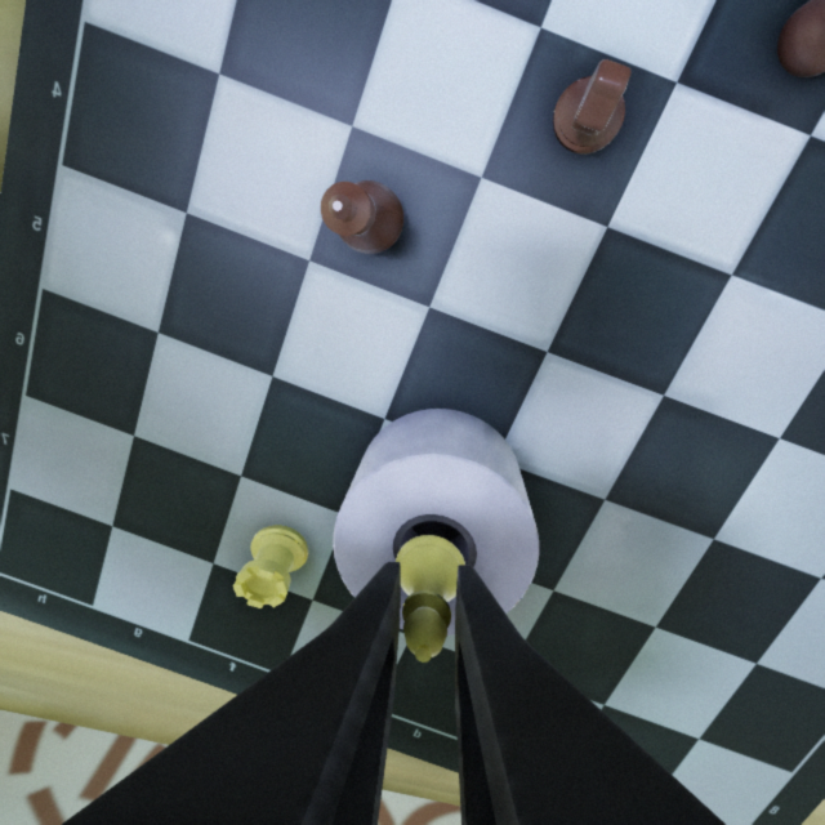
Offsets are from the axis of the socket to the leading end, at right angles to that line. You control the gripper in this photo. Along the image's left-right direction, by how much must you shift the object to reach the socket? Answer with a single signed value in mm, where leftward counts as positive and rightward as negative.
-0.7 mm
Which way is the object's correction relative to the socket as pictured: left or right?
Right
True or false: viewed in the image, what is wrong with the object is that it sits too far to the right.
False
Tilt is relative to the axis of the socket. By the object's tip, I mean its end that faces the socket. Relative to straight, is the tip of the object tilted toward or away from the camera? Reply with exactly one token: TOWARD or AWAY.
AWAY
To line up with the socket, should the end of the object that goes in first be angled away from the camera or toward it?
toward
